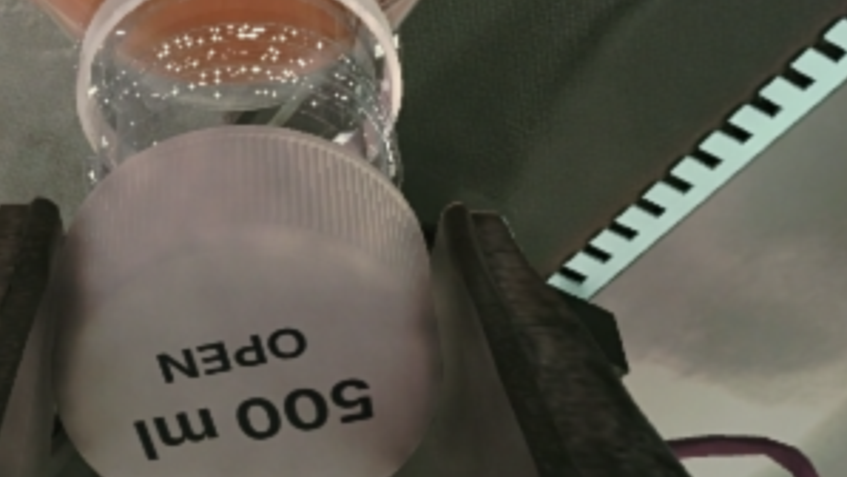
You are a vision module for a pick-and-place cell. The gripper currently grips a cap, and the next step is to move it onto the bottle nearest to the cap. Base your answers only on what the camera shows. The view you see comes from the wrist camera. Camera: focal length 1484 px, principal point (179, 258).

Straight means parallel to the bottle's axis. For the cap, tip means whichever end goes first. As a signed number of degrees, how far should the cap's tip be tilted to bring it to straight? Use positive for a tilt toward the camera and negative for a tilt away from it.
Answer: +11°
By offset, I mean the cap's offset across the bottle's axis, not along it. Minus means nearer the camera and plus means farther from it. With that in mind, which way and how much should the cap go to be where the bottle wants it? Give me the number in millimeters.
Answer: -2 mm
